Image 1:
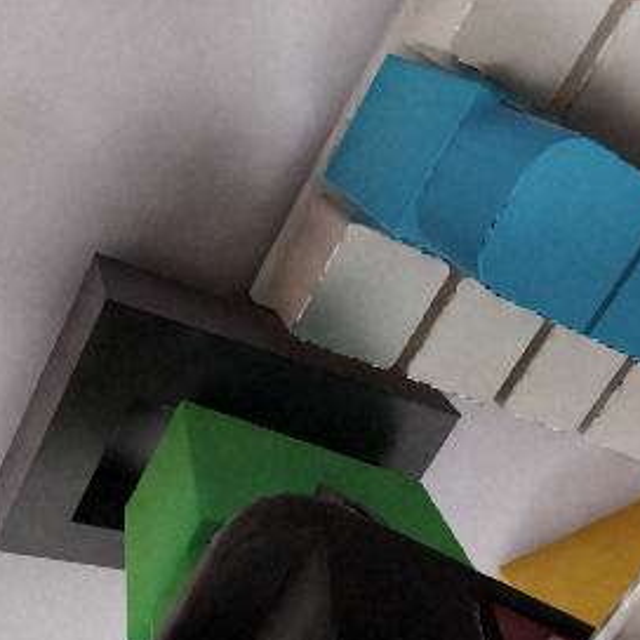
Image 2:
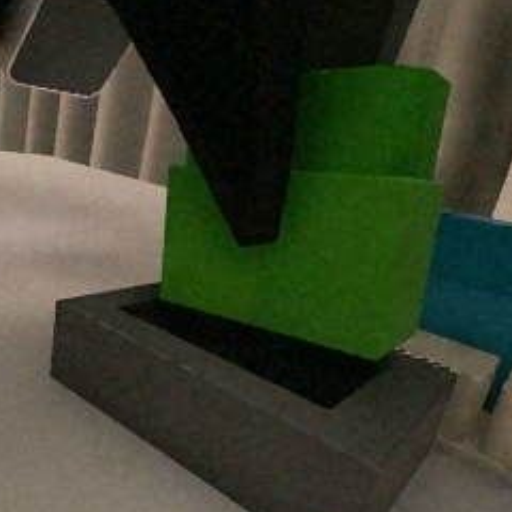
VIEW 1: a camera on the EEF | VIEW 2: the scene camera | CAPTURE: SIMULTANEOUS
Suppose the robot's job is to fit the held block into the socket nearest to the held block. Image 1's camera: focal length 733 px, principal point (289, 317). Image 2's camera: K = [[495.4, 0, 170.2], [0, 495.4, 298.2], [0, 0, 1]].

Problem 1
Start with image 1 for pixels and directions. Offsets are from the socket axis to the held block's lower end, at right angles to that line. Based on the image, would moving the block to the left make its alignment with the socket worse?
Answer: No
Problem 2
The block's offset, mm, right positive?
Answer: 8.7 mm
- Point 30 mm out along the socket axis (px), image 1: (273, 588)
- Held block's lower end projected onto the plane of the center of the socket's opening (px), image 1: (270, 475)
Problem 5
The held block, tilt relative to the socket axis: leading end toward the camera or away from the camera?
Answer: Away
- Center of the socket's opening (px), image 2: (242, 337)
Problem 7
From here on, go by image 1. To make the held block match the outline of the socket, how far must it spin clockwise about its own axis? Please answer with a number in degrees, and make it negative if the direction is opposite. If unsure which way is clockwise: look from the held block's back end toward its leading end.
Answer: -1
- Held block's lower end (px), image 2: (279, 315)
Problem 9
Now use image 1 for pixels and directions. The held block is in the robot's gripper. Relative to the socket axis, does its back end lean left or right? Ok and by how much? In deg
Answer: Left, 4°
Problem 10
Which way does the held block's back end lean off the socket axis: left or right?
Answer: Left
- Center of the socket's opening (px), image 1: (235, 490)
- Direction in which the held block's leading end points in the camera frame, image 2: [-0.07, 0.97, 0.24]
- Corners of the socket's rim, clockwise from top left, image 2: (115, 307), (188, 291), (382, 370), (330, 410)
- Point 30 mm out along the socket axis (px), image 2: (266, 229)
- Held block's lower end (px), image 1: (279, 495)
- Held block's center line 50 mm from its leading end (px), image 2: (304, 119)
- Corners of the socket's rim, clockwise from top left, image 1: (131, 395), (381, 463), (317, 565), (69, 521)
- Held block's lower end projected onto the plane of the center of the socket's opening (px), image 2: (273, 340)
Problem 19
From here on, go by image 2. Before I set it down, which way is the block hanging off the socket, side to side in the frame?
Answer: Right
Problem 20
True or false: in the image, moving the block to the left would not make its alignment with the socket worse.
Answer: True
